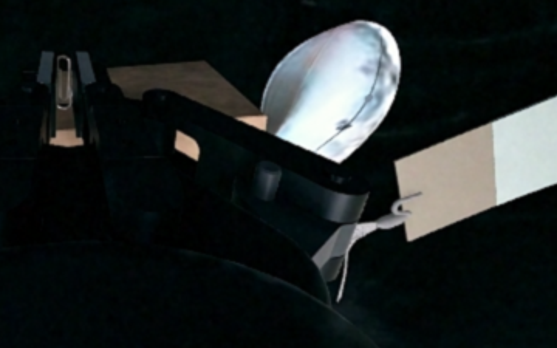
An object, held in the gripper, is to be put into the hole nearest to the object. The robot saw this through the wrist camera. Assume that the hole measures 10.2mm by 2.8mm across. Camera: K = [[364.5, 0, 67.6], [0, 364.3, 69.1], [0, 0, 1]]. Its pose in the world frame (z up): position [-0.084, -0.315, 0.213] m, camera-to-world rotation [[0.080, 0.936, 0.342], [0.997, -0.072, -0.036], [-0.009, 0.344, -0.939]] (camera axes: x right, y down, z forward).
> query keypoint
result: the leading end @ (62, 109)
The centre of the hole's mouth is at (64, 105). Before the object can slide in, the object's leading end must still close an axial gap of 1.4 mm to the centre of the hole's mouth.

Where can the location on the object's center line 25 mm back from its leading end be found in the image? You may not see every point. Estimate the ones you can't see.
(64, 63)
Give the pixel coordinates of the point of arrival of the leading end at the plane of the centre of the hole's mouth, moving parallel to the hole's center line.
(63, 111)
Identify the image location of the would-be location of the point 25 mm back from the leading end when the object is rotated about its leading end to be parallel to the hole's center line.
(58, 59)
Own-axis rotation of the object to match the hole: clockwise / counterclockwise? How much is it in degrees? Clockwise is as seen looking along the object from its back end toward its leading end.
Unclear from this view: probably between 17° clockwise and 23° counterclockwise. I'd look again from closer, or from another side.
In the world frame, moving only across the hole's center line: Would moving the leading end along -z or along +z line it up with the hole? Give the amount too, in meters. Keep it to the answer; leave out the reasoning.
-z, 0.0074 m
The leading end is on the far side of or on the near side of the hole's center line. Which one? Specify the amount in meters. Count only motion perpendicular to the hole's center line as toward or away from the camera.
Near side, 0.0073 m
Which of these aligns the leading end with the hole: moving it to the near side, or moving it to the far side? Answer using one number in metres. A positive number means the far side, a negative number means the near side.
+0.0073
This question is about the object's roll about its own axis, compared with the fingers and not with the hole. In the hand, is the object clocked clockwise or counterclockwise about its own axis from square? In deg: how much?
Unclear from this view: somewhere between 20° clockwise and 21° counterclockwise. A closer look or another angle would help.
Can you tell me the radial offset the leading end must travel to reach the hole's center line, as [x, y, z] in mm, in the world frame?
[0.0, 0.4, -7.4]
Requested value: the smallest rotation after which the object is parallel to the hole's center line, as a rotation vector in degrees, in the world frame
[0, -11, 7]
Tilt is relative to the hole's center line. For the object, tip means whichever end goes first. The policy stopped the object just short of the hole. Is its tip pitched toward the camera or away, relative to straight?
Its tip is pitched away from the camera.
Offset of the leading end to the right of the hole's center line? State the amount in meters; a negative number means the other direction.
-0.0008
